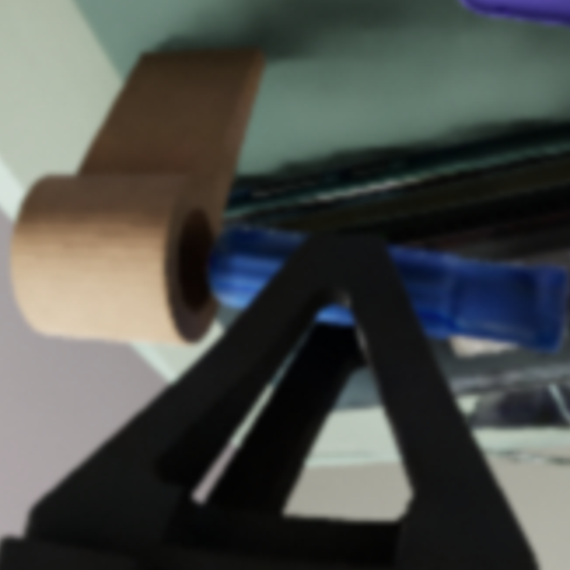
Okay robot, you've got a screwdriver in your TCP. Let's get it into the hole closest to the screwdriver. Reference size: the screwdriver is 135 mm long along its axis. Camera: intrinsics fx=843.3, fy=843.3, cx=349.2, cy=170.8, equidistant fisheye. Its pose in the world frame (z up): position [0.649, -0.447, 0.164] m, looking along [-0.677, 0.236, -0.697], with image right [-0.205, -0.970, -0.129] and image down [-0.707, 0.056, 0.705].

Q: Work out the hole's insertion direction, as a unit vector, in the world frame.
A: [0.08, 1.00, 0.00]

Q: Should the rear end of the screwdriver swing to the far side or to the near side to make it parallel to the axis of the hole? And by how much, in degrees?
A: far side, 5.2 degrees

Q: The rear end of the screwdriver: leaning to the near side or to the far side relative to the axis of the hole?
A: near side

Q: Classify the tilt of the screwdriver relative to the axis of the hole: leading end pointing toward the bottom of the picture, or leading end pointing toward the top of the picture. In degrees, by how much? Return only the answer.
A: up, 6.4 degrees

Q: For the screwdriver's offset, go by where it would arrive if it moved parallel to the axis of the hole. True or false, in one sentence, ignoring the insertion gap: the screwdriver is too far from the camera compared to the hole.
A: True, it is too far from the camera.

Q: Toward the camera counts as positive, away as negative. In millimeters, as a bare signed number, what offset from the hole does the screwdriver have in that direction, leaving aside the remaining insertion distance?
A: -4.7

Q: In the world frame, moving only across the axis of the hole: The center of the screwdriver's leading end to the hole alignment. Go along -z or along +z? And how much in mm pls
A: +z, 2.8 mm

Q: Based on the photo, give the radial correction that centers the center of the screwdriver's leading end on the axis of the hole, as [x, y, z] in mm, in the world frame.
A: [3.8, -0.3, 2.8]

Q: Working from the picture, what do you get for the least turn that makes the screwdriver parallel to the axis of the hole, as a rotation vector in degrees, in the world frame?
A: [8, -1, 0]

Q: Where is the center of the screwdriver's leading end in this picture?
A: [217, 261]

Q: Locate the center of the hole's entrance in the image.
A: [197, 260]

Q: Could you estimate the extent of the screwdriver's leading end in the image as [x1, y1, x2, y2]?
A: [201, 226, 232, 297]

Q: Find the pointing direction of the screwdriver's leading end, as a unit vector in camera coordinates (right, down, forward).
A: [-0.95, -0.10, 0.28]

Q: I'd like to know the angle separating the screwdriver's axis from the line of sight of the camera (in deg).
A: 65.7 degrees

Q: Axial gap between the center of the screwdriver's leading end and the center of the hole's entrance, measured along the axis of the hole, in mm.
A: 2.7 mm

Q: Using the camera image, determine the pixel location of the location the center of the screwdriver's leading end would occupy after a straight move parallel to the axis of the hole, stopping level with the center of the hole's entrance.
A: [205, 261]

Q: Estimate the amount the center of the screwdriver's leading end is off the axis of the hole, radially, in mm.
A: 4.7 mm
